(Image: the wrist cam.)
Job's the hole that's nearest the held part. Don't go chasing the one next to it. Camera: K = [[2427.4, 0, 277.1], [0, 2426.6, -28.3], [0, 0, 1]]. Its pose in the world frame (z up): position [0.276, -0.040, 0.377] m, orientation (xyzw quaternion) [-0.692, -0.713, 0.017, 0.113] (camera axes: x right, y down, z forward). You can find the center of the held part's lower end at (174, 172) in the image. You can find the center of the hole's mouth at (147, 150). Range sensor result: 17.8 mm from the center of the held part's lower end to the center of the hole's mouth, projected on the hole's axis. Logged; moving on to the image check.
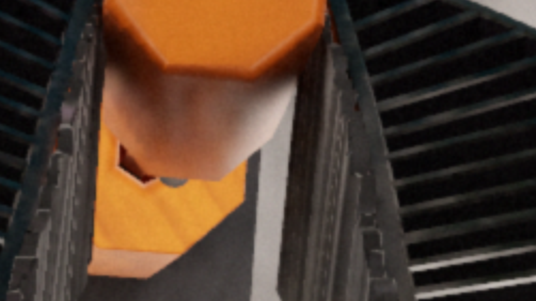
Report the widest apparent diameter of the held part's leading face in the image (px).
35 px
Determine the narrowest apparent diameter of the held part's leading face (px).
34 px
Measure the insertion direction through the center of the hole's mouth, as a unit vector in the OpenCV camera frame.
[-0.14, 0.18, 0.97]
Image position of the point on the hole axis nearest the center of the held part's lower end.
(162, 132)
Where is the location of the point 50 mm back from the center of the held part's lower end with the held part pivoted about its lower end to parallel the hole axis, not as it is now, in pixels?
(232, 111)
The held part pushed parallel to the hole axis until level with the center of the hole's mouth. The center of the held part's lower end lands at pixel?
(158, 188)
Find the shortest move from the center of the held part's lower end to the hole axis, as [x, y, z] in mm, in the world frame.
[-4.1, -1.3, 0.0]
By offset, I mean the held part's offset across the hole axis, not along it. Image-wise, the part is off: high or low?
Low
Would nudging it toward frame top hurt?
No
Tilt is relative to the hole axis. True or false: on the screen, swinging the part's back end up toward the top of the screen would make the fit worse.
True
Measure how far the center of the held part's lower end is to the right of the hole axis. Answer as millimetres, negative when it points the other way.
1.2
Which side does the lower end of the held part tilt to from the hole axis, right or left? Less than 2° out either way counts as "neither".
Right
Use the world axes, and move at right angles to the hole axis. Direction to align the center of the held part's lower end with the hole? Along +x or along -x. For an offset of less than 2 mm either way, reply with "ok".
-x
